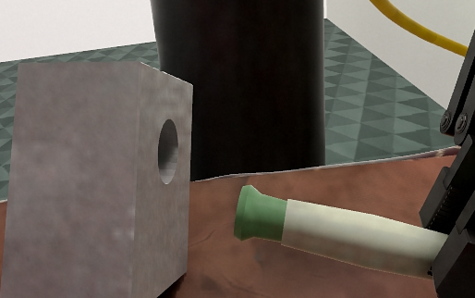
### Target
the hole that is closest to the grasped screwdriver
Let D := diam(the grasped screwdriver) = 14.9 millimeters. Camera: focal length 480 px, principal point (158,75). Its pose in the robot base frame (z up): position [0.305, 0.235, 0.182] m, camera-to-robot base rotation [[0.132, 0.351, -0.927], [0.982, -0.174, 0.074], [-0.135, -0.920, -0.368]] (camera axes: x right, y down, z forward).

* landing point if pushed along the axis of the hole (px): (162,204)
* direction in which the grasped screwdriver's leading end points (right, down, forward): [-0.94, -0.14, 0.30]
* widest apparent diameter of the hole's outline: 65 px
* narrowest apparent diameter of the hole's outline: 20 px

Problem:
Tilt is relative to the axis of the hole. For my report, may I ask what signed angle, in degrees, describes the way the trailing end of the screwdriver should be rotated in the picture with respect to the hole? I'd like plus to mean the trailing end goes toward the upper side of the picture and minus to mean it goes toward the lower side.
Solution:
+8°

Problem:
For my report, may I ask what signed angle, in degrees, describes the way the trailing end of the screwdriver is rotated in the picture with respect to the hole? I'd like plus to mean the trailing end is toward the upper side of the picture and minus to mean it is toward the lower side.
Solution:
-8°

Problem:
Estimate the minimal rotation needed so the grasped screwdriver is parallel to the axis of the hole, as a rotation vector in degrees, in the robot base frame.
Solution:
[8, -4, 1]

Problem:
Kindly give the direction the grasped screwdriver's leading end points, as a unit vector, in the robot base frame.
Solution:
[-0.45, -0.88, 0.15]
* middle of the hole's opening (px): (168,151)

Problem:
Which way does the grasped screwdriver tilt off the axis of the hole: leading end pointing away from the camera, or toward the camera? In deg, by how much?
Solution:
4 deg toward

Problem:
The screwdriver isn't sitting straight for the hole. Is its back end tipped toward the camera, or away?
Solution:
Away
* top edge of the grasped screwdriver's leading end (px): (243,183)
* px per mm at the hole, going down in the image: 3.4
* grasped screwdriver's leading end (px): (238,211)

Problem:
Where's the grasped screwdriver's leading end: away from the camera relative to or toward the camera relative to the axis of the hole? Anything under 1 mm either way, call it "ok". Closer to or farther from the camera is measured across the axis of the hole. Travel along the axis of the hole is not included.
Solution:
toward

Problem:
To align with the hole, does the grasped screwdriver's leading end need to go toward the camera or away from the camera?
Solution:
away
